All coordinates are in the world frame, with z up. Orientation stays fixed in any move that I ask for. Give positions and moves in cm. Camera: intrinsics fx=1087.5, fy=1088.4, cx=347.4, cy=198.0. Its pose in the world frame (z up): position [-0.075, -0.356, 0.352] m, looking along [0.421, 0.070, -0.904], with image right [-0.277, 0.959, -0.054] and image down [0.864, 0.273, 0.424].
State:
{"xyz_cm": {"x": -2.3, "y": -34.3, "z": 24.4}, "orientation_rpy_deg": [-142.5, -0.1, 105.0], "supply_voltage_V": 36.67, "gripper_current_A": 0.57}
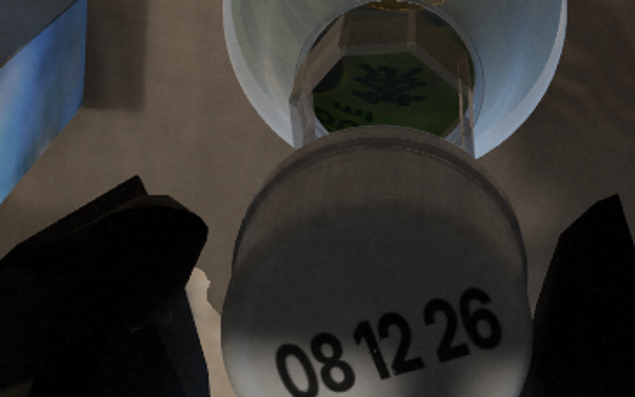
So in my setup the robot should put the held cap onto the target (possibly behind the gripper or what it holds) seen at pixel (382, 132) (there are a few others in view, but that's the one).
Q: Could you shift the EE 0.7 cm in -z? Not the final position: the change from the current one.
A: {"x": 0.0, "y": 0.0, "z": -0.7}
